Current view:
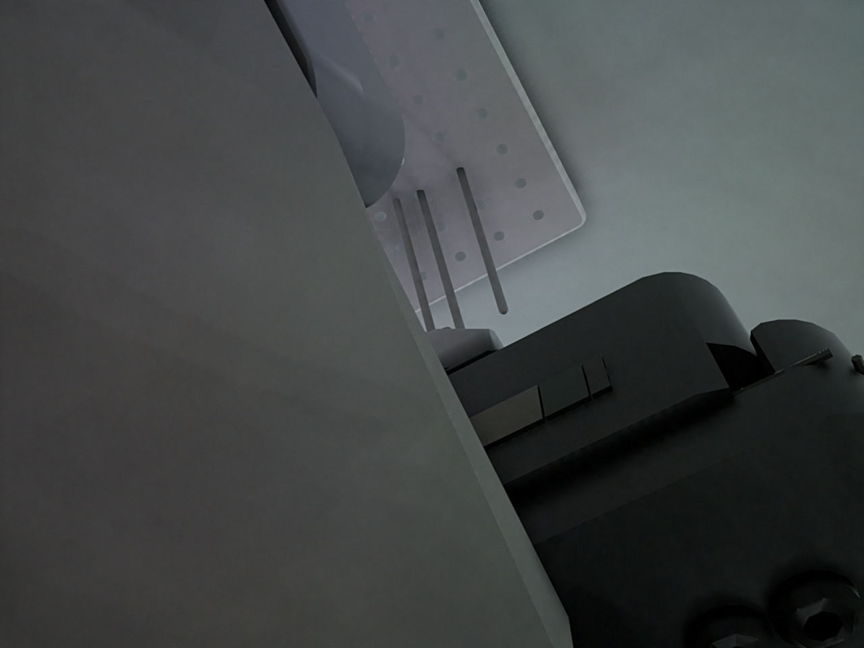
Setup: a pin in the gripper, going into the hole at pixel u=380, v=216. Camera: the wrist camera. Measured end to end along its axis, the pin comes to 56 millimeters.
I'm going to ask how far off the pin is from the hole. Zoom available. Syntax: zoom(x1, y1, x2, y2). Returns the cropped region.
zoom(310, 130, 490, 310)
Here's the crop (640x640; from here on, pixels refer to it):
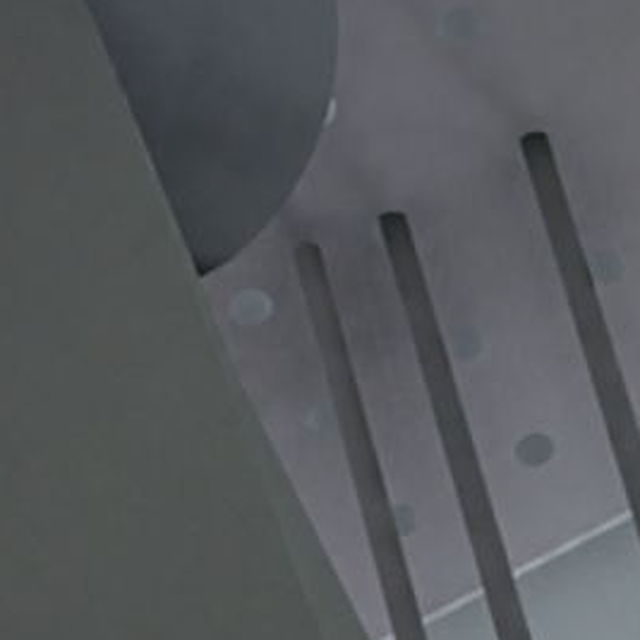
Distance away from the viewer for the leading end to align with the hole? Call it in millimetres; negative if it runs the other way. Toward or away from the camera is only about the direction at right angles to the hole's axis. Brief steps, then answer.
Leading end at [304, 246], hole at [250, 307]
Gap along the axis ≈ 0.6 mm
Pushed straight in, it lands at [303, 240]
Its miss has a component of 55.3 px toward the viewer
Scale that way ≈ 13.92 px/mm
Offset = 55.3 / 13.92 = 4.0 mm
So: 4.0
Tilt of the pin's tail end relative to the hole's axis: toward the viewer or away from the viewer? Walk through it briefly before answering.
If it were straight, the pin would be seen about 33° from end-on
It's seen about 40° from end-on
Its tail end leans 40 - 33 = 7° away from the viewer, so its leading end points toward the viewer
So: away
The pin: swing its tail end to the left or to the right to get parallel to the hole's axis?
left
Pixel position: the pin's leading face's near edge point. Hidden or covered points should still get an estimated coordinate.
[302, 235]
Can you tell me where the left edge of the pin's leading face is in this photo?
[291, 249]
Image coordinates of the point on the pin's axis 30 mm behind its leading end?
[399, 598]
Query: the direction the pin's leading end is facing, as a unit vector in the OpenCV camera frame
[-0.20, -0.72, 0.67]
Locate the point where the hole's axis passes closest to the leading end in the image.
[251, 313]
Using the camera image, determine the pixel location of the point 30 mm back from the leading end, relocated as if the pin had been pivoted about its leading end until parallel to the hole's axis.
[369, 554]
